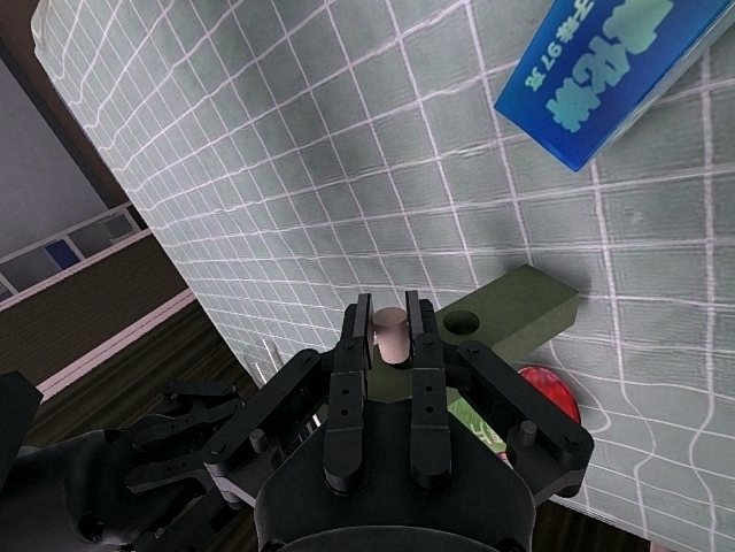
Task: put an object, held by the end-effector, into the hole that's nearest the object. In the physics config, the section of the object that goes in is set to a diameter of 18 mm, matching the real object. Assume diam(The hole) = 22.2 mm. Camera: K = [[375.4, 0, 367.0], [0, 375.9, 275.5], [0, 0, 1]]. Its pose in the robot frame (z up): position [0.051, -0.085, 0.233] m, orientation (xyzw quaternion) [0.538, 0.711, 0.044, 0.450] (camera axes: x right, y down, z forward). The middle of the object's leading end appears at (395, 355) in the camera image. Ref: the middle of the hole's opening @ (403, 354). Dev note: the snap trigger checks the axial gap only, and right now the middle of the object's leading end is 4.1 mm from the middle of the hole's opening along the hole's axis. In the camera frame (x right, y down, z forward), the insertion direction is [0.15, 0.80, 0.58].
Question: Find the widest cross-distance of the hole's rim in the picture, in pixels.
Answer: 38 px

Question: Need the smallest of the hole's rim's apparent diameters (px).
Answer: 29 px

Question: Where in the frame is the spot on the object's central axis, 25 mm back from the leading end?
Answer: (389, 318)

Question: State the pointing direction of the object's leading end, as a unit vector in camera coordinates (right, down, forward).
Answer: [0.16, 0.89, 0.44]

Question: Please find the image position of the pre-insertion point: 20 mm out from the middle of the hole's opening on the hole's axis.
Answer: (400, 330)

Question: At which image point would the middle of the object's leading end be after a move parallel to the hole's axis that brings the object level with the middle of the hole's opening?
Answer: (396, 359)

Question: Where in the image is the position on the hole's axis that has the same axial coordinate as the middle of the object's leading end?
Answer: (403, 350)

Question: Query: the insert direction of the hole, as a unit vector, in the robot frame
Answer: [0.98, 0.21, 0.00]

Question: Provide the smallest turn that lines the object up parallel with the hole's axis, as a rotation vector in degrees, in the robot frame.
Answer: [-2, 7, -6]

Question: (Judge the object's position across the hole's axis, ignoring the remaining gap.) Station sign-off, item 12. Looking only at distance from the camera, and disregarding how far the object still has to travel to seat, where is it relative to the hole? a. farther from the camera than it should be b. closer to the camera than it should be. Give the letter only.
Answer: b

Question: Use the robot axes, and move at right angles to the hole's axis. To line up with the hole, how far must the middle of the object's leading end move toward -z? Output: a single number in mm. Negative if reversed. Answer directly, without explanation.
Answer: 5.3

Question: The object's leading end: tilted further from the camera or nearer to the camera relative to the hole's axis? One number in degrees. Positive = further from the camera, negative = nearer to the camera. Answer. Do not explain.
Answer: -10

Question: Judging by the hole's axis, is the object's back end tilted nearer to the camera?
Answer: no

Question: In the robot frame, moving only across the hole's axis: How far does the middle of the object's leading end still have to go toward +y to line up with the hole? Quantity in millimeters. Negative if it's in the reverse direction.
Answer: 1.7

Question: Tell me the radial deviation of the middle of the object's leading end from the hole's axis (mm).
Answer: 5.6 mm
